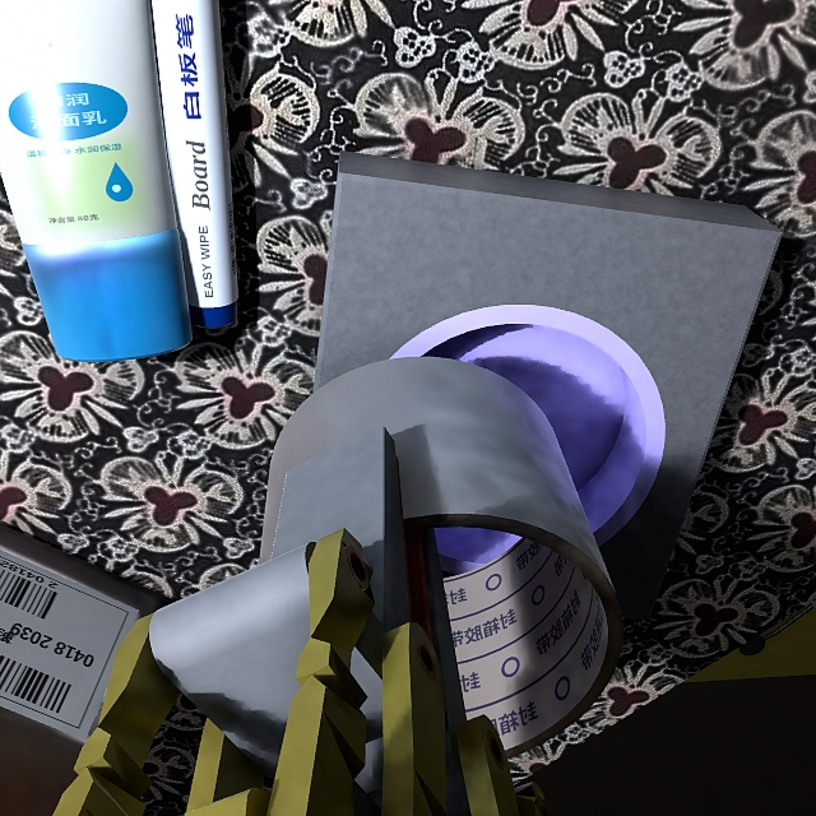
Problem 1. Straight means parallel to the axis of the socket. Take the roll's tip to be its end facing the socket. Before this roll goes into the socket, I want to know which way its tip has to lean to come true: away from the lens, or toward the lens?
Away from the lens

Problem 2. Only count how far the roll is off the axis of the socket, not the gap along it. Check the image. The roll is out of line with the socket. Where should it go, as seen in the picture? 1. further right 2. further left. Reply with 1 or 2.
1

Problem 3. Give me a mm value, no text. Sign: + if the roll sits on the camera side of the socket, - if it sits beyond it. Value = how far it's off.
6.0
